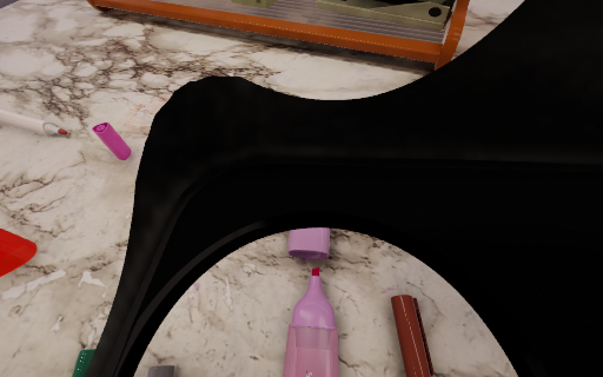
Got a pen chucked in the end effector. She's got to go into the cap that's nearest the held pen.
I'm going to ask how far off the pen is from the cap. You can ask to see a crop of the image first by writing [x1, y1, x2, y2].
[250, 210, 370, 330]
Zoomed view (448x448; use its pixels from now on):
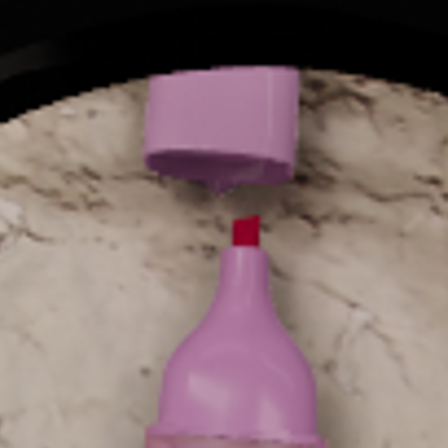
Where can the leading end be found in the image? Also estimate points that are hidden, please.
[247, 214]
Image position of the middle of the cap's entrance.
[218, 168]
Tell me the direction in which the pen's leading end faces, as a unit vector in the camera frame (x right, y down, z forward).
[0.08, -0.83, 0.55]
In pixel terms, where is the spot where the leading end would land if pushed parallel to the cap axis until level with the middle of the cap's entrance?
[250, 174]
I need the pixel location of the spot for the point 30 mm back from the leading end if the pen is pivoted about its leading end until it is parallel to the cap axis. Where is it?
[233, 433]
